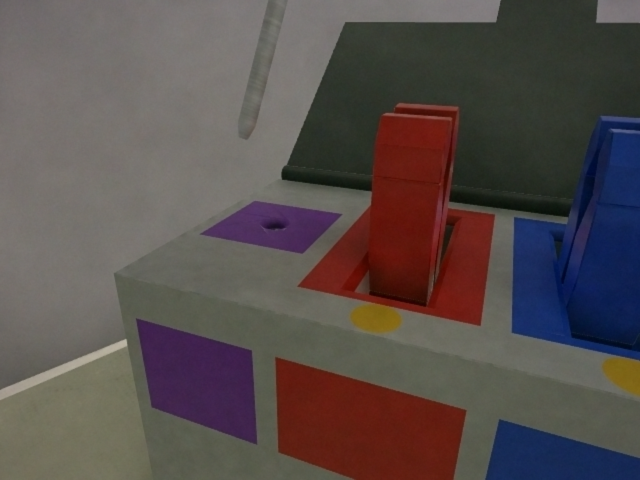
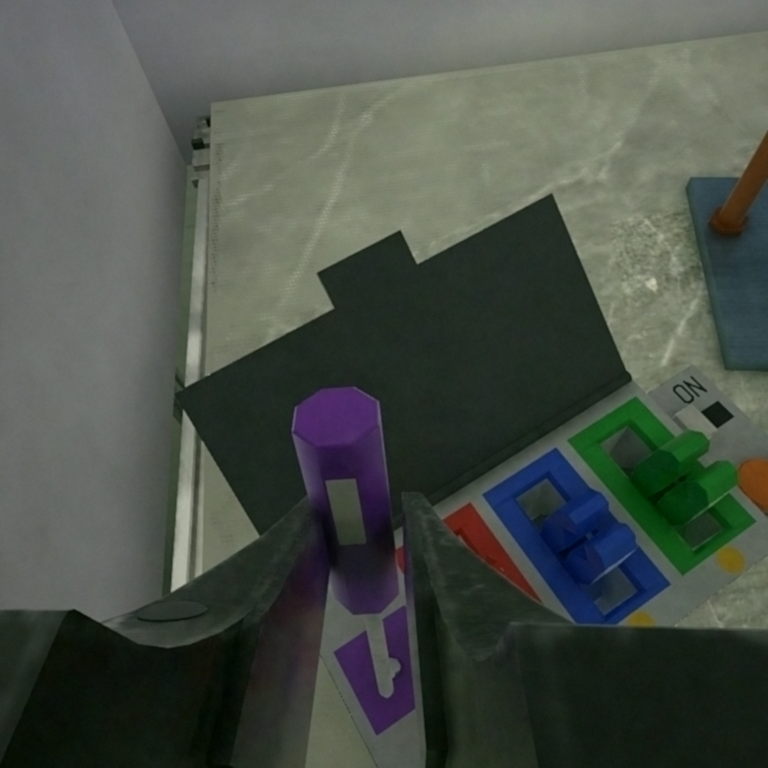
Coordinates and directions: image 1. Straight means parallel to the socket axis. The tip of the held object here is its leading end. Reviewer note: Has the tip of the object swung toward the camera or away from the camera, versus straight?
The tip has swung 11° toward the camera.
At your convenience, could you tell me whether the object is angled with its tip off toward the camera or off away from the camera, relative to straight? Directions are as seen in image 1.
Toward
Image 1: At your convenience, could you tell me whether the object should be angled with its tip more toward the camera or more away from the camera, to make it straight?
Away
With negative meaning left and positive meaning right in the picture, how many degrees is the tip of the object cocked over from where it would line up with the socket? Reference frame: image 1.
-17°
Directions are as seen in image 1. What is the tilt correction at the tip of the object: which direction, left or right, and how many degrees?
Right, 17°
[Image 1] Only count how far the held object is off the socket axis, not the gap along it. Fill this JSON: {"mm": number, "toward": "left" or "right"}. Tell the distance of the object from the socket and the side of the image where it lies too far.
{"mm": 9, "toward": "left"}
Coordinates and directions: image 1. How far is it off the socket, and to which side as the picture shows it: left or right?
9 mm to the left
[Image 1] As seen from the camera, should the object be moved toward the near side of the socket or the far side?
far
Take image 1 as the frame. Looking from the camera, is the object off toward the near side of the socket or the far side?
Near side
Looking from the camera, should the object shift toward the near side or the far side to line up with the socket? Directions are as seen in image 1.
Far side
